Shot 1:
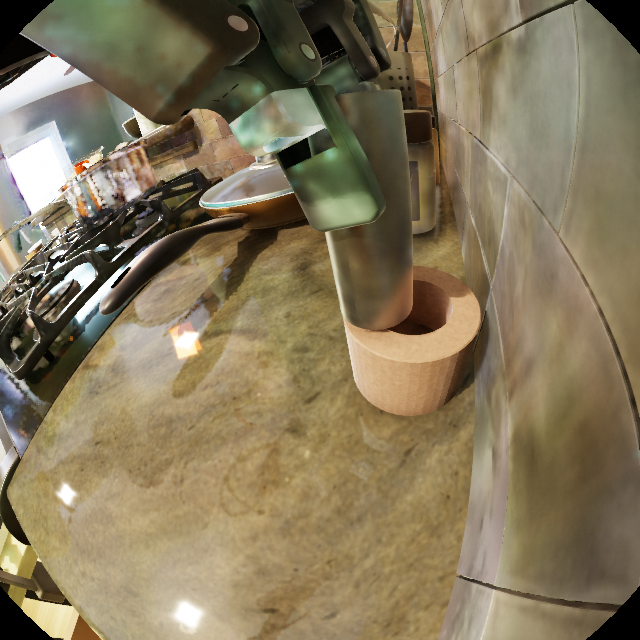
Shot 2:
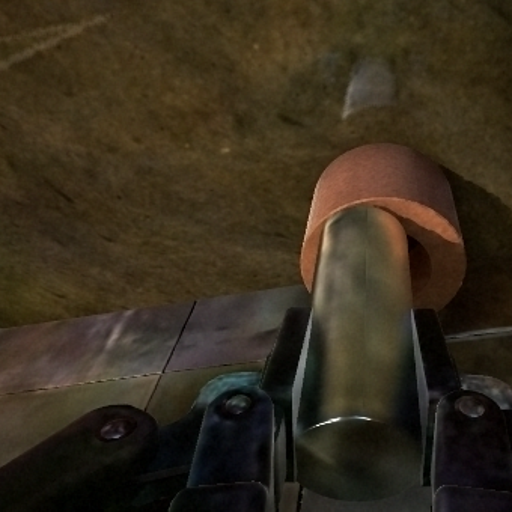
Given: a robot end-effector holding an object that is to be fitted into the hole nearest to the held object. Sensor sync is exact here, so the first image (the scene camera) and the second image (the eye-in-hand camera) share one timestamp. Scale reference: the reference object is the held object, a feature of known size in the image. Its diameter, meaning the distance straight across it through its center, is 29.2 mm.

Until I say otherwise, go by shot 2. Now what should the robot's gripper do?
Shift the object 7 mm right and 13 mm away from the camera. Then push it straight in.
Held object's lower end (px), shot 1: (376, 305)
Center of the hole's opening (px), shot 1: (412, 304)
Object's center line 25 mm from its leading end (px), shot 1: (371, 251)
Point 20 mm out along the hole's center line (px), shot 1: (413, 263)
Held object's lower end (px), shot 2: (363, 241)
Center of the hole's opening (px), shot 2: (383, 269)
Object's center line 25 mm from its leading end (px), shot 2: (361, 291)
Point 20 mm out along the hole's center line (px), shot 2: (383, 309)
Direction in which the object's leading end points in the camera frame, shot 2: [0.00, -0.53, 0.85]
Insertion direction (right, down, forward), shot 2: [0.01, -0.54, 0.84]
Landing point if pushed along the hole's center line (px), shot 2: (363, 238)
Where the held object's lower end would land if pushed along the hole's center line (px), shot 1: (376, 308)

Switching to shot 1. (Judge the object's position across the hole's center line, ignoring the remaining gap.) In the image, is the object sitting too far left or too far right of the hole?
Left
